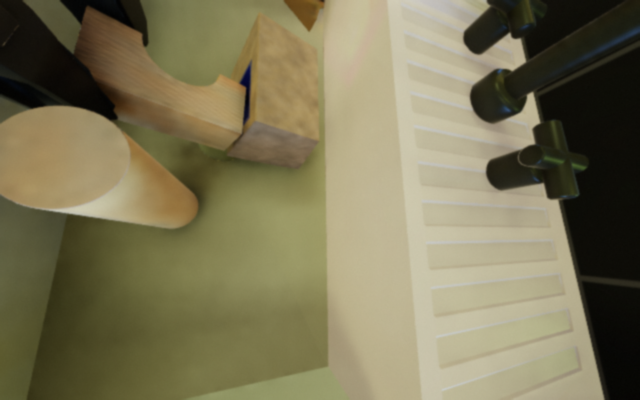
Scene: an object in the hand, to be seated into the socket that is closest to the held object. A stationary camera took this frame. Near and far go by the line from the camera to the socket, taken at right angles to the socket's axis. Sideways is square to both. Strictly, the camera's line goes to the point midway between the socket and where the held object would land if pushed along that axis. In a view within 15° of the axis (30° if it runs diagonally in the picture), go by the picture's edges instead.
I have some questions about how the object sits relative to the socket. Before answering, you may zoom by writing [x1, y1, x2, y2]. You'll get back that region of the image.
[90, 0, 320, 230]
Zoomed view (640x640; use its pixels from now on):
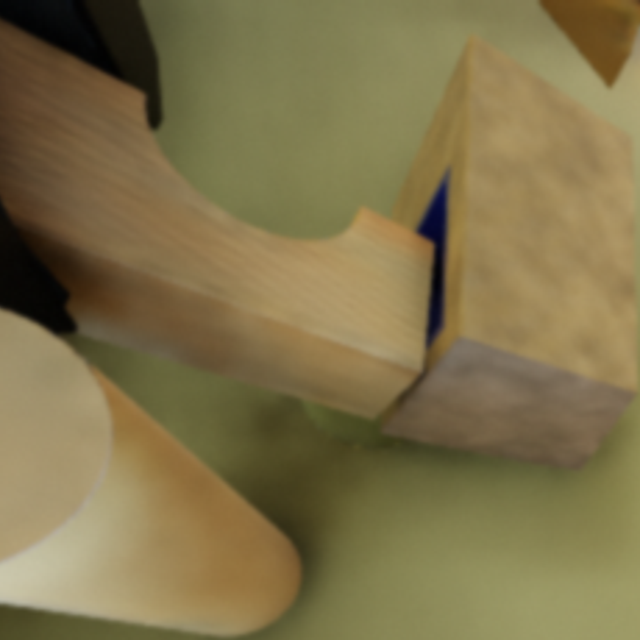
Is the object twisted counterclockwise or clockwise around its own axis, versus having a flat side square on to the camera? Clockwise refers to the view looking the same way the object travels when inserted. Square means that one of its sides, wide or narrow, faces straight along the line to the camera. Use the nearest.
counterclockwise
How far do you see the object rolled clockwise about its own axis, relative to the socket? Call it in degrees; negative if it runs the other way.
-1
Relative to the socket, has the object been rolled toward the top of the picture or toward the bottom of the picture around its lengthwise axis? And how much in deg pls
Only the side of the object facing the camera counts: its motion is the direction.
1 degree up
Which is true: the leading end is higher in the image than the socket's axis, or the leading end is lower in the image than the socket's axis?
lower
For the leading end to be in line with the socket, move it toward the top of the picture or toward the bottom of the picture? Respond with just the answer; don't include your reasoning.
up
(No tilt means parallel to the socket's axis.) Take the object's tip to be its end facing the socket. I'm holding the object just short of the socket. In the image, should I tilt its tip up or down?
Up
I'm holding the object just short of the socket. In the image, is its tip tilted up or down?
Down
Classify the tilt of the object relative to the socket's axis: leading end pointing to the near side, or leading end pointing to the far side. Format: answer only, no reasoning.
far side
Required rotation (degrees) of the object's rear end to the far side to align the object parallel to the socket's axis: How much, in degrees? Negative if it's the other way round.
2
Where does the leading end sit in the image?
(403, 336)
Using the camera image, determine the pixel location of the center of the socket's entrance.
(419, 288)
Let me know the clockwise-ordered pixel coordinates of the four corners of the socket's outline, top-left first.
(446, 177), (440, 323), (395, 384), (401, 261)
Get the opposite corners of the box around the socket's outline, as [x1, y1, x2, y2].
[395, 177, 446, 384]
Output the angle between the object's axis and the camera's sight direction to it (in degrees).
75
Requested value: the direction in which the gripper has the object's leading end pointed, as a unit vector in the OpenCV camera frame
[0.74, 0.14, 0.66]
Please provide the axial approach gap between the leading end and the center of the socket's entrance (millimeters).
2
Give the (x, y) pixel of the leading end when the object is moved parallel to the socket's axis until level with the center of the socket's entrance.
(412, 339)
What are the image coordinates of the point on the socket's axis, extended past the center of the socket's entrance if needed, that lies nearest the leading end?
(410, 285)
